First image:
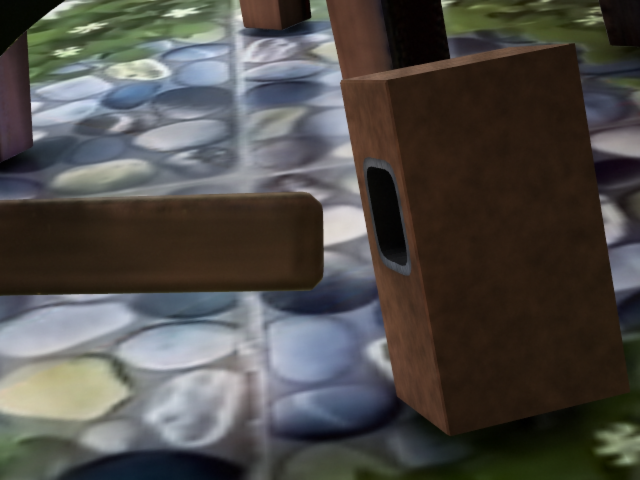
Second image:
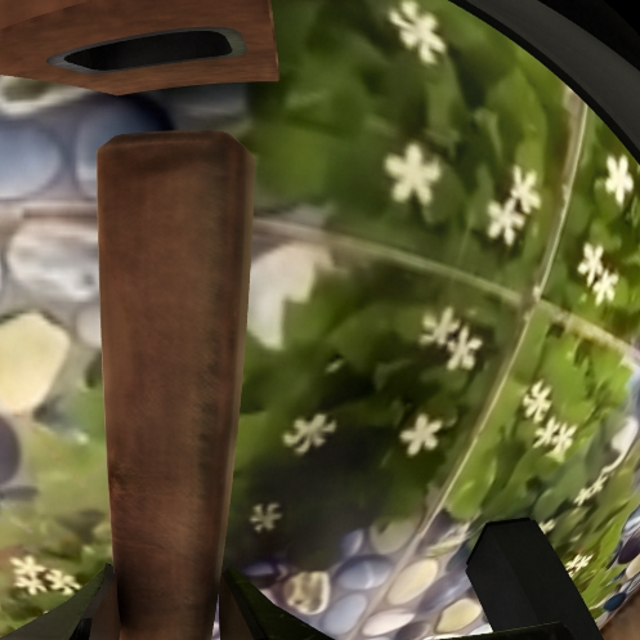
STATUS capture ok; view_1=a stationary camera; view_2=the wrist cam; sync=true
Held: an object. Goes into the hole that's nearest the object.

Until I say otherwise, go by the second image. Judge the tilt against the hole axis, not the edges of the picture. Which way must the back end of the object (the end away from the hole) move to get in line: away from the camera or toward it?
Away from the camera

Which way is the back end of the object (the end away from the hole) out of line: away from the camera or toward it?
Toward it

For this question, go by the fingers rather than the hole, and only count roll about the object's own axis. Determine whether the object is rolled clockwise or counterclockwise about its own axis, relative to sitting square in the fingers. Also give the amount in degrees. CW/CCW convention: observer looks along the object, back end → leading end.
Counterclockwise, 16.6°

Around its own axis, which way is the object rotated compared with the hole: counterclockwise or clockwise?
Counterclockwise

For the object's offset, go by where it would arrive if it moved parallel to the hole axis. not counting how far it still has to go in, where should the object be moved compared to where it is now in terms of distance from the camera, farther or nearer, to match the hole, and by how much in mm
nearer, 2 mm

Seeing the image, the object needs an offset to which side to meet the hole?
The left

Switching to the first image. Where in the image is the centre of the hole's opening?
(386, 215)

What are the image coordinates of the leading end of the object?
(317, 240)

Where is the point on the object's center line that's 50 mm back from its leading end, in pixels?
(130, 242)

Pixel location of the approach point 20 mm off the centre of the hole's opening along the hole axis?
(316, 230)

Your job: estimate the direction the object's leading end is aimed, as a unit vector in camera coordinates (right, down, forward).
[0.99, -0.01, 0.14]

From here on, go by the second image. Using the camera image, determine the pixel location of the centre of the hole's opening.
(151, 51)

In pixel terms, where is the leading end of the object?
(179, 140)

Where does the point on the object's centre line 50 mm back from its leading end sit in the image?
(175, 361)

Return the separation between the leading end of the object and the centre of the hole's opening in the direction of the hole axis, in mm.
21 mm

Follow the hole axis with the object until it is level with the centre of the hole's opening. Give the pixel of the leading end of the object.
(167, 51)

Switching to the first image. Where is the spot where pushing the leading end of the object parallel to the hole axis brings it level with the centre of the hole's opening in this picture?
(390, 224)
